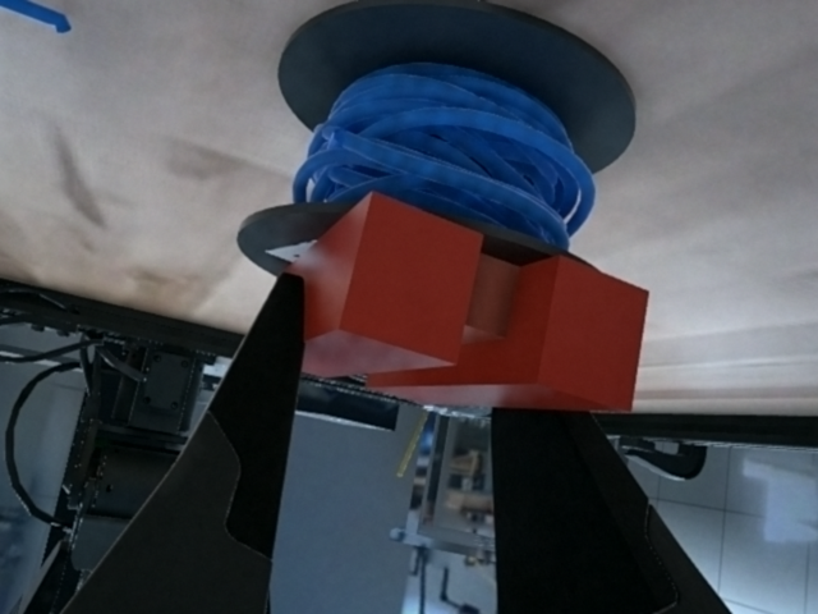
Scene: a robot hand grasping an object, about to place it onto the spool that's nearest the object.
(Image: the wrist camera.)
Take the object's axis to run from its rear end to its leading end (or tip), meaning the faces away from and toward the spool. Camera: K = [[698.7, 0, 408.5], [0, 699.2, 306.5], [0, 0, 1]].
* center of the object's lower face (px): [429, 282]
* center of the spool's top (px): [422, 285]
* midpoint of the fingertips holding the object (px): [411, 312]
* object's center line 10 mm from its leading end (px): [417, 336]
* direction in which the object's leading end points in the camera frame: [0.21, -0.95, 0.21]
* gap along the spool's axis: 1.5 mm
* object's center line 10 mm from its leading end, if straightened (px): [420, 336]
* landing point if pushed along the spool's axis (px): [431, 274]
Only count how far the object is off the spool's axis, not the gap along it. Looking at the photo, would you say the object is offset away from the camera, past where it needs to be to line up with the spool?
No
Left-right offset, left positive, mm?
-1.3 mm
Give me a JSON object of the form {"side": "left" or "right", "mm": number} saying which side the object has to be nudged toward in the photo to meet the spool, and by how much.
{"side": "left", "mm": 1.3}
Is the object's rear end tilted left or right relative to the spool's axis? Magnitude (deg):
2 degrees left
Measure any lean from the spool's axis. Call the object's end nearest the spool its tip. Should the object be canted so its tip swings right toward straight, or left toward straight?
Left
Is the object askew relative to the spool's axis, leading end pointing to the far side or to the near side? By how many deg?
0 degrees
